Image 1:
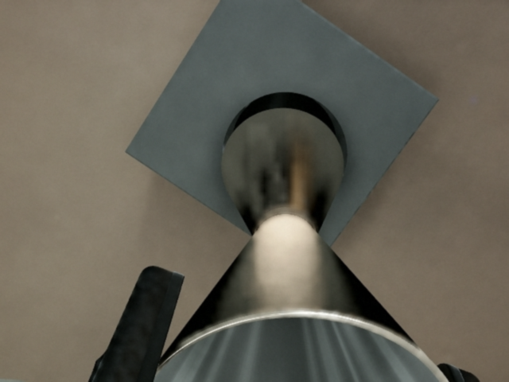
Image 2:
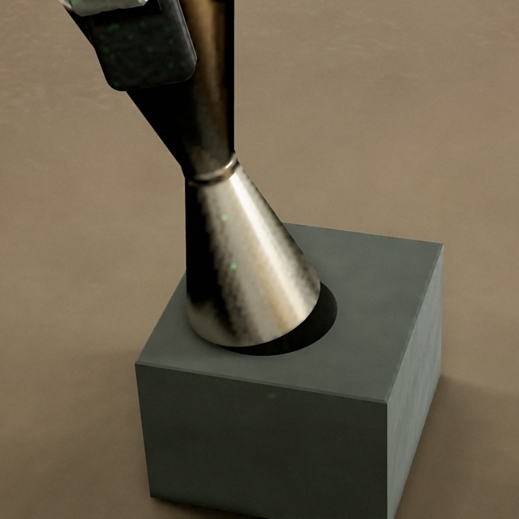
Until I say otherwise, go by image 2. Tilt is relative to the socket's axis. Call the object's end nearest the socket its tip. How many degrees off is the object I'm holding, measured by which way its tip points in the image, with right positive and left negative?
11°

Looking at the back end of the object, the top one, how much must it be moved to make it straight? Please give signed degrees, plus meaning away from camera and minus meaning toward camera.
+4°

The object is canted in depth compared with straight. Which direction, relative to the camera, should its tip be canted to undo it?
Toward the camera

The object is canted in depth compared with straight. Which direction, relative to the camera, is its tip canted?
Away from the camera

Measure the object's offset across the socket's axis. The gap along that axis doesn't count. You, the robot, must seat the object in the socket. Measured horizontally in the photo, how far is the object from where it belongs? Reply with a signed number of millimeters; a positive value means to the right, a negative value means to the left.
-3 mm
